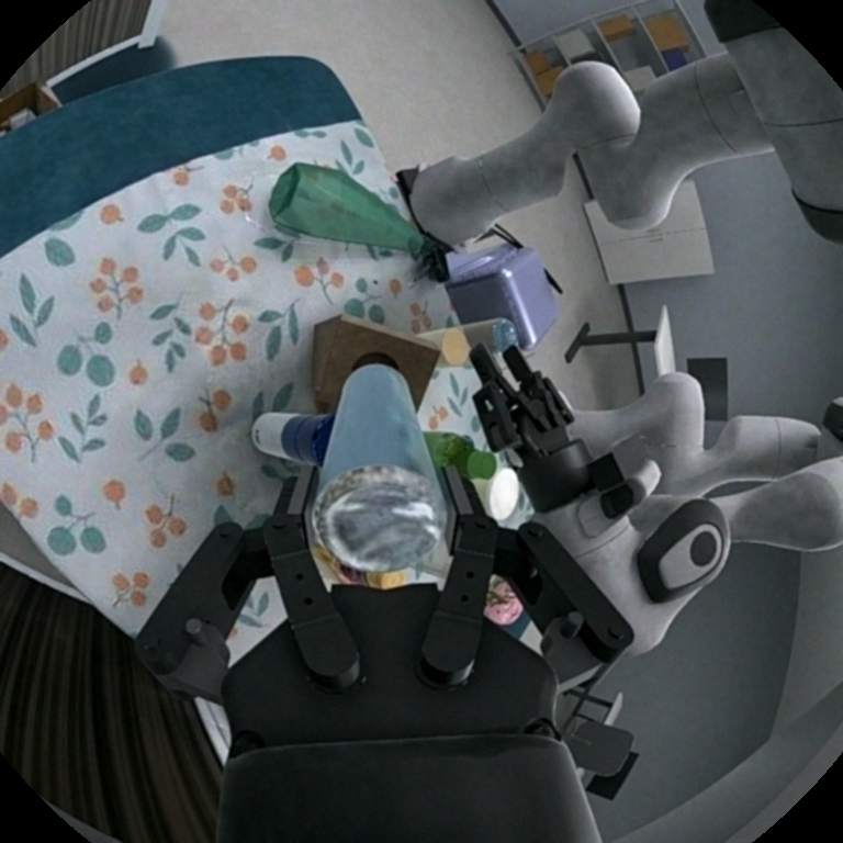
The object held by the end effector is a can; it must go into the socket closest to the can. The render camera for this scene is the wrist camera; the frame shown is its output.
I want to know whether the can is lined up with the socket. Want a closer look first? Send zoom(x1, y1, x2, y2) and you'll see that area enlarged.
zoom(260, 310, 560, 610)
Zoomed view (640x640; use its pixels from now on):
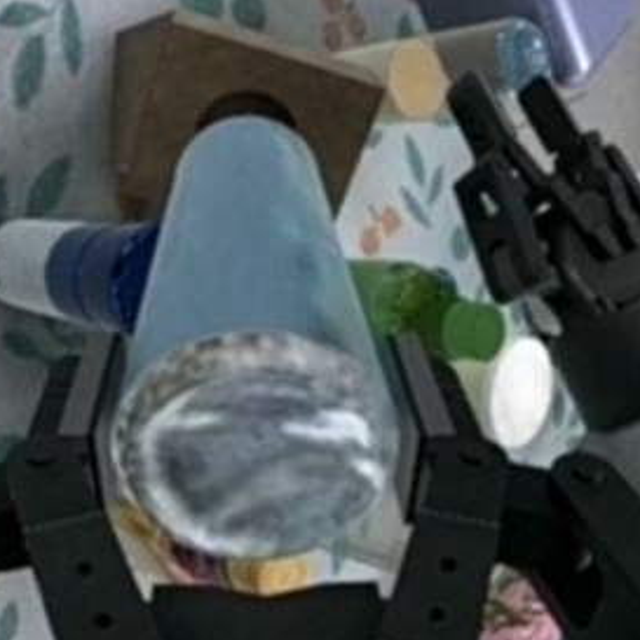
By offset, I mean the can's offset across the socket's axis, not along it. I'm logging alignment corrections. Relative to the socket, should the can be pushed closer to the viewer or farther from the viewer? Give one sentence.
It should be pushed farther from the viewer.
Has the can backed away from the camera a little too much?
No
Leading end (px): (247, 185)
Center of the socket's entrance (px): (245, 141)
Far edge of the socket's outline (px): (247, 190)
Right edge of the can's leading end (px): (319, 182)
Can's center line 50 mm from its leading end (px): (248, 245)
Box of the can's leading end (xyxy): [175, 116, 318, 250]
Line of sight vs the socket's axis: 17 degrees
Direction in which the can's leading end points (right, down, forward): [-0.12, -0.41, 0.90]
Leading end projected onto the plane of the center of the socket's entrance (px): (244, 101)
